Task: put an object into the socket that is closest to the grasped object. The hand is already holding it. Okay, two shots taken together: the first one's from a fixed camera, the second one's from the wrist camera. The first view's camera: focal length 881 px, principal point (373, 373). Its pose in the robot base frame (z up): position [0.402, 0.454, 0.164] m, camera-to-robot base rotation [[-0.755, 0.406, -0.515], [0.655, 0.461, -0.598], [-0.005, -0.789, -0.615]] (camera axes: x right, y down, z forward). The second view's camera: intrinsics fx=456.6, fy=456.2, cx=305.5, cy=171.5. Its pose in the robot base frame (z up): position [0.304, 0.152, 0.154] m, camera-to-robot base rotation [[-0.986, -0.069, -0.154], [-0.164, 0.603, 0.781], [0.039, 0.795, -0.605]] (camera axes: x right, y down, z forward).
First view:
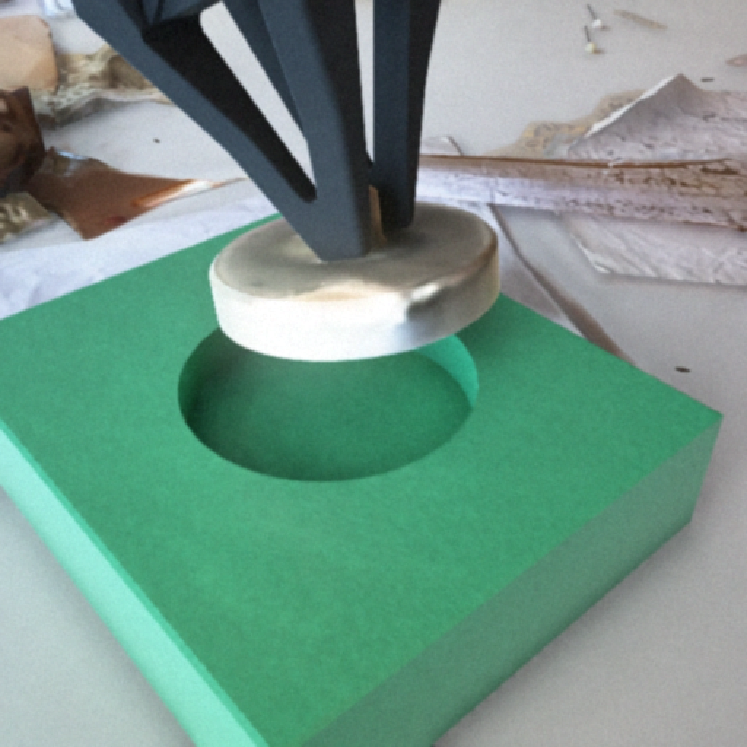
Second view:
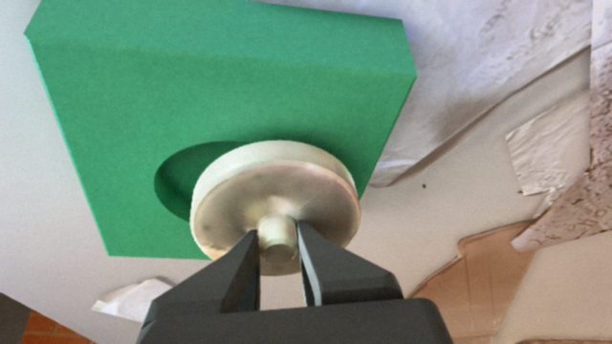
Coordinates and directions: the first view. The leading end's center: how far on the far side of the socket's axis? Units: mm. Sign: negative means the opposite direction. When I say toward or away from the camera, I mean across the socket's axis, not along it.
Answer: 17.7
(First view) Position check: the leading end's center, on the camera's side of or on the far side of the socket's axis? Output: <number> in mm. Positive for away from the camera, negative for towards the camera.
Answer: 17.7
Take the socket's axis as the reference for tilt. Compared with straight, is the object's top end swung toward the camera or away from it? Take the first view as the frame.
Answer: The top end is swung away from the camera.
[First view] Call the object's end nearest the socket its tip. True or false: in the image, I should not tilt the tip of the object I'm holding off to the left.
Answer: False
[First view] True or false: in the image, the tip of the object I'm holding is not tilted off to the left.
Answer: True
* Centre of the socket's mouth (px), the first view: (328, 375)
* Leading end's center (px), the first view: (358, 298)
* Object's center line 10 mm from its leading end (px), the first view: (353, 260)
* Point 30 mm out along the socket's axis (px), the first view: (323, 266)
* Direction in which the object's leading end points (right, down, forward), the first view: [0.11, 0.88, 0.47]
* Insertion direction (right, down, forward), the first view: [0.01, 0.79, 0.61]
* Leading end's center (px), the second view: (275, 202)
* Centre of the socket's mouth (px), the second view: (235, 192)
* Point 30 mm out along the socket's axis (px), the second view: (231, 252)
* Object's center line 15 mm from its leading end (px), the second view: (277, 229)
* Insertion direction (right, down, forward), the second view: [-0.04, -0.80, 0.61]
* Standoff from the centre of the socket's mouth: 10.1 mm
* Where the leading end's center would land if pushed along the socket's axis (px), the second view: (275, 183)
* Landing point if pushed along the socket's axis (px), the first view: (359, 331)
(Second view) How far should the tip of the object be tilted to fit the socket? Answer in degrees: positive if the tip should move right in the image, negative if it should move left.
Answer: +2°
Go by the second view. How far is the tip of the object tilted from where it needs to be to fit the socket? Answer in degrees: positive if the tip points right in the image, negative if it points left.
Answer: -2°
